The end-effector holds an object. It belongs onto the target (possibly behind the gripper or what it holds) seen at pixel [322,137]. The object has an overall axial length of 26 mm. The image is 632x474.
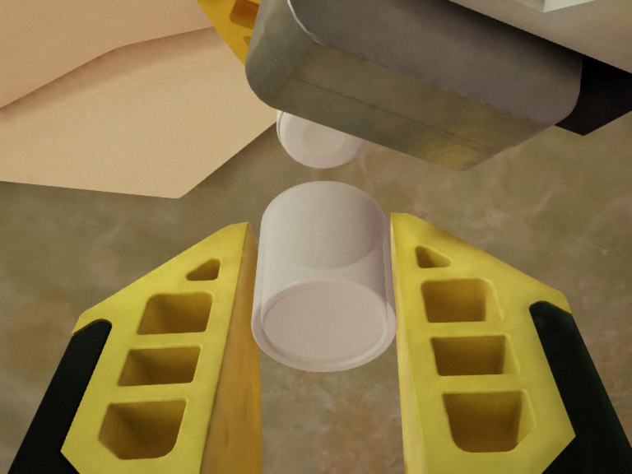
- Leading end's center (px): (323,228)
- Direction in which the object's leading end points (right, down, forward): [0.01, -0.69, 0.72]
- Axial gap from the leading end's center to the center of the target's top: 34 mm
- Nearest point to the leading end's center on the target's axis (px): (321,234)
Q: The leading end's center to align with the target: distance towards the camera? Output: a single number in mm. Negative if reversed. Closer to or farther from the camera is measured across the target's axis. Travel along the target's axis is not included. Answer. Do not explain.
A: -2
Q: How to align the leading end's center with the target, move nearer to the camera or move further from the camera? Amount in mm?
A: Further, 2 mm
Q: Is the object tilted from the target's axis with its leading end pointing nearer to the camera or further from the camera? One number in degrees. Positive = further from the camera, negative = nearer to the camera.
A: -1
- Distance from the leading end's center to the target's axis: 2 mm
